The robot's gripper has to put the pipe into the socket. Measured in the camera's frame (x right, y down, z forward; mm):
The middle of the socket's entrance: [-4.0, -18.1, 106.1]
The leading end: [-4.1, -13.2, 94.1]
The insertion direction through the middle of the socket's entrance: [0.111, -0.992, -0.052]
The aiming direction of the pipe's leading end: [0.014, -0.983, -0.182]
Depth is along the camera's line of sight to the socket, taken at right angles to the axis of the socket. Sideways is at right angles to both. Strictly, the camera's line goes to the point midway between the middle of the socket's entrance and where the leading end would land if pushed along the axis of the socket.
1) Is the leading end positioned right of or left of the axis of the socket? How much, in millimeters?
0.2 mm left
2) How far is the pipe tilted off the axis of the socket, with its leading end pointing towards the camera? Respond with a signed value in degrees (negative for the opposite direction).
7
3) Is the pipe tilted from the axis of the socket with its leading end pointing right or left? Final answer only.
Left
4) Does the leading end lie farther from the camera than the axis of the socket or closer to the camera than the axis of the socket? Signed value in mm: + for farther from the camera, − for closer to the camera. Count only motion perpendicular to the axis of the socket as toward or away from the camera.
-12.3
